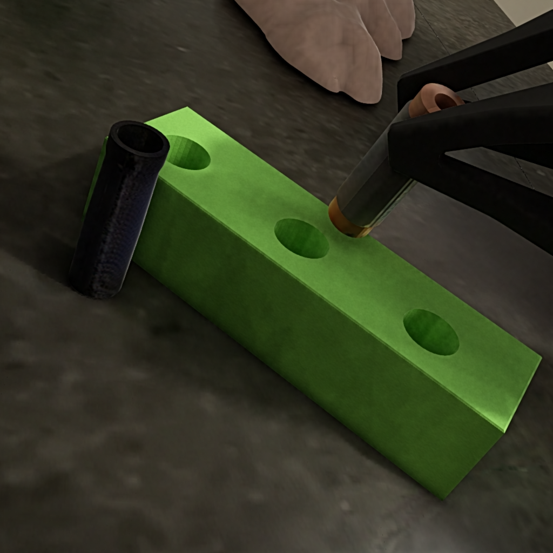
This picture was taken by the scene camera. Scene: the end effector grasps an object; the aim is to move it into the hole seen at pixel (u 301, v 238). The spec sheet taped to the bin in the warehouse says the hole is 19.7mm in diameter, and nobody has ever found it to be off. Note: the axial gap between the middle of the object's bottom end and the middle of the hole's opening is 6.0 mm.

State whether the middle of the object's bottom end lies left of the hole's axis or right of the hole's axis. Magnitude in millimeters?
11 mm right
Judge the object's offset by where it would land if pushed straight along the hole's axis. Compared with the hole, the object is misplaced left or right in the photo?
Right
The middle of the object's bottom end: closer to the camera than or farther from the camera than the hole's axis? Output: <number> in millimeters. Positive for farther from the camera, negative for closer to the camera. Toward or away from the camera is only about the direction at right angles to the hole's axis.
15
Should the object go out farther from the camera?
No
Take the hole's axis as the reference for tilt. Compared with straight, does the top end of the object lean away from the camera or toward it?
toward
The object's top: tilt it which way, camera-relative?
Away from the camera.
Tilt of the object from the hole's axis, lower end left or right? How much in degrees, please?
8° left
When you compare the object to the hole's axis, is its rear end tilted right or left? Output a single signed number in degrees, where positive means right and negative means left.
8
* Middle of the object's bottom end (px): (349, 218)
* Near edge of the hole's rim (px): (293, 252)
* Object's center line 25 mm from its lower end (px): (387, 173)
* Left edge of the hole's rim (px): (275, 223)
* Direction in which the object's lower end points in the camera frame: [-0.41, 0.51, 0.76]
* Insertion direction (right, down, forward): [-0.37, 0.71, 0.60]
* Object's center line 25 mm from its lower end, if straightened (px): (382, 159)
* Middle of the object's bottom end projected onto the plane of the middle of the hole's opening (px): (341, 231)
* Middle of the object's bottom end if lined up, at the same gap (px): (309, 224)
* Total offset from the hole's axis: 19 mm
